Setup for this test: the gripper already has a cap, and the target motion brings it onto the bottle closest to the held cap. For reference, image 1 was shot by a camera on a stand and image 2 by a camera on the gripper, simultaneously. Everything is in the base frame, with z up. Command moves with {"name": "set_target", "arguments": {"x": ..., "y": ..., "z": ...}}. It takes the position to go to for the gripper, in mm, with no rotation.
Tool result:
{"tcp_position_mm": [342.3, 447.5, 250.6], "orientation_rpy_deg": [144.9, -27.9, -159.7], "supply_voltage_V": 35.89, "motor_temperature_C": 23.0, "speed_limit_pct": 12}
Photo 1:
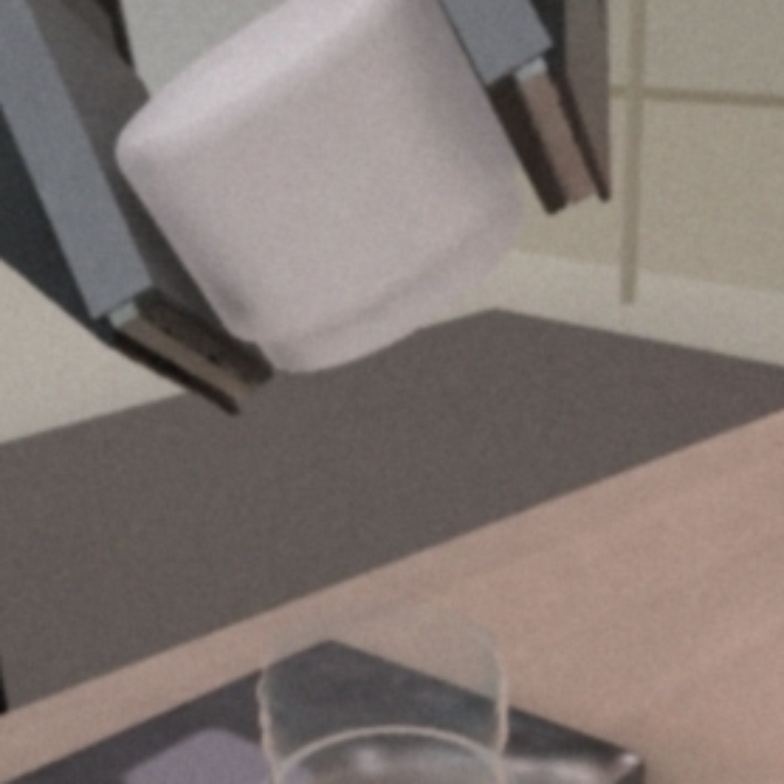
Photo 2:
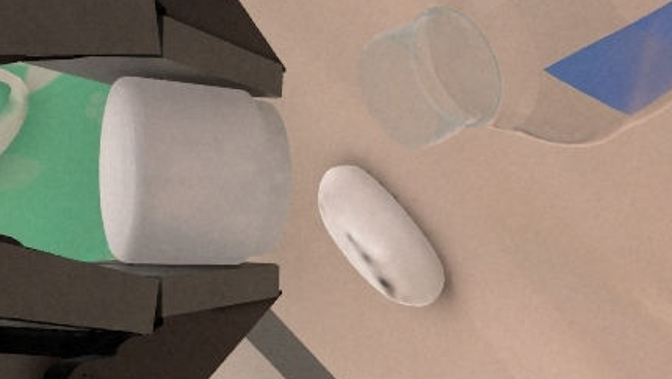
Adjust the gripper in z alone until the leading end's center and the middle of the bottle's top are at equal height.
{"name": "set_target", "arguments": {"x": 342.3, "y": 447.5, "z": 209.7}}

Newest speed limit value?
12%

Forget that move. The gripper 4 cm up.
{"name": "set_target", "arguments": {"x": 342.3, "y": 447.5, "z": 290.6}}
